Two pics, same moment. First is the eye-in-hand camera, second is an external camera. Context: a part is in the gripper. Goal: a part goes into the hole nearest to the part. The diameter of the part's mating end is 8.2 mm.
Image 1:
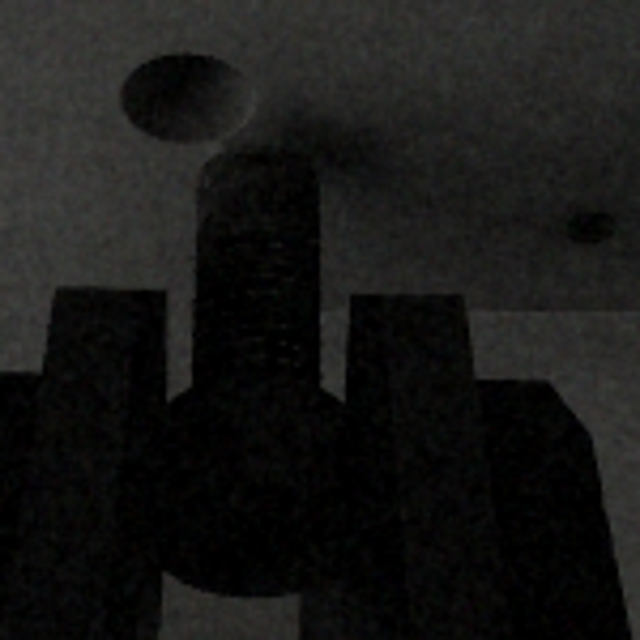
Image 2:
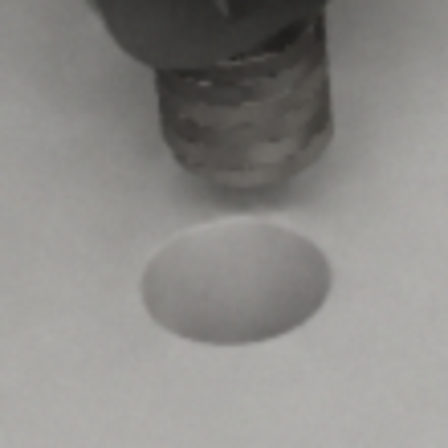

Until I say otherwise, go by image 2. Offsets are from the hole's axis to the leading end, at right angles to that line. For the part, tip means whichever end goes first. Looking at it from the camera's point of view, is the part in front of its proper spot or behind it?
behind

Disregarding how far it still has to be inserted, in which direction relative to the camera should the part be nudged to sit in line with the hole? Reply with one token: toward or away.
toward

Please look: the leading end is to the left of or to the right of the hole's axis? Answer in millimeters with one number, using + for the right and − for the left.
1.3

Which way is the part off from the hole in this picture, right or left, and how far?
Right, 1.3 mm
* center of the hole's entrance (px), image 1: (188, 100)
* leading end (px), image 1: (258, 182)
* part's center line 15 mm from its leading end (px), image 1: (256, 363)
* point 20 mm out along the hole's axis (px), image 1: (180, 338)
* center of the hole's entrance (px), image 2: (235, 279)
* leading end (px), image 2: (247, 131)
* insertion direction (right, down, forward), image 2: [0.19, 0.75, 0.63]
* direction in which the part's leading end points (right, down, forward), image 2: [0.18, 0.75, 0.64]
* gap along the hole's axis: 4.4 mm
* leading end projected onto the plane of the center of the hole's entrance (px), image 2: (254, 200)
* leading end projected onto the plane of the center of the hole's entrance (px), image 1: (259, 134)

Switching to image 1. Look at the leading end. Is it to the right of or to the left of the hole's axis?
right

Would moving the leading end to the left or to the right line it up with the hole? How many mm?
4.9 mm left

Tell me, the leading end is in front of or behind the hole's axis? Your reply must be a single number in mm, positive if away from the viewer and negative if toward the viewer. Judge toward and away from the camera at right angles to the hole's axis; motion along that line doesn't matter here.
3.3

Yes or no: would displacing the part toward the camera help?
Yes
